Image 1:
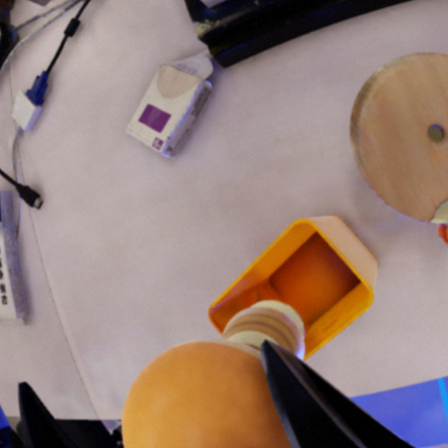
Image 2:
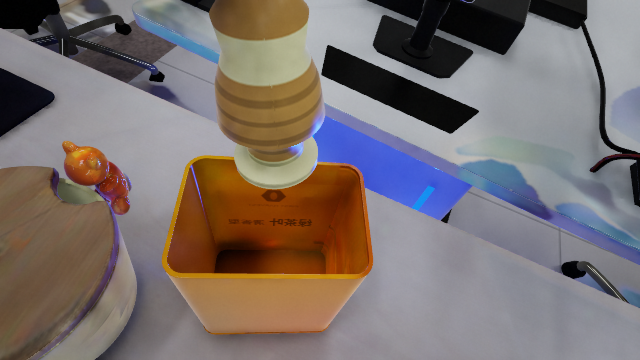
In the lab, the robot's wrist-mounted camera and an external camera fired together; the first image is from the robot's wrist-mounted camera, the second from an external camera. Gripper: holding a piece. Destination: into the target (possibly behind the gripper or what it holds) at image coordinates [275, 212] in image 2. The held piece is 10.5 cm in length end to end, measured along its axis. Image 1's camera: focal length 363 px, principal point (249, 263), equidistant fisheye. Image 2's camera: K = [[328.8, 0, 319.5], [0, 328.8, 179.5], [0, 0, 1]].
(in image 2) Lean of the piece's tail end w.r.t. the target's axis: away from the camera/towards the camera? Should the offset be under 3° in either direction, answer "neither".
away
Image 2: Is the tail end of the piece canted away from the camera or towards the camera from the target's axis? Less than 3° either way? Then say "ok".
away
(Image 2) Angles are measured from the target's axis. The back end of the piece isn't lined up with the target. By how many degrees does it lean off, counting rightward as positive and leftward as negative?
-7°
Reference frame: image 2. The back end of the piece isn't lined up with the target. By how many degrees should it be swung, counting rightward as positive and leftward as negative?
+7°
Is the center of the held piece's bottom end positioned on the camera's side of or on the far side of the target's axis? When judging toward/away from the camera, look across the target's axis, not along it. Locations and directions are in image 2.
far side
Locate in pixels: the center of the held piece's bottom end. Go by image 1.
(271, 331)
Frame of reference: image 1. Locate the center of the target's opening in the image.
(285, 307)
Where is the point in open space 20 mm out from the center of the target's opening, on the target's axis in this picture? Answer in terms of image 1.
(274, 317)
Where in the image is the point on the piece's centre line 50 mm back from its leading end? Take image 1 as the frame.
(244, 376)
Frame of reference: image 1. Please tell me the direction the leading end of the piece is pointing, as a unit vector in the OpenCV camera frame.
[0.24, -0.11, 0.97]
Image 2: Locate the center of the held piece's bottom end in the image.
(277, 156)
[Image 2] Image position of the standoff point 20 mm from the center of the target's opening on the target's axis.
(277, 187)
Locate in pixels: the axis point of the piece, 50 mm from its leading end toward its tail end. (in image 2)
(260, 19)
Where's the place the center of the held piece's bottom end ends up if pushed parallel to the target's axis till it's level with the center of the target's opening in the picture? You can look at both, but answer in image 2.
(274, 204)
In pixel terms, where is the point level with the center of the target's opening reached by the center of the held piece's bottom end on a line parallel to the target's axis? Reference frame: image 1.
(291, 311)
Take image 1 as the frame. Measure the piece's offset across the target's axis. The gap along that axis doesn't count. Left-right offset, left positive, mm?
-3.3 mm
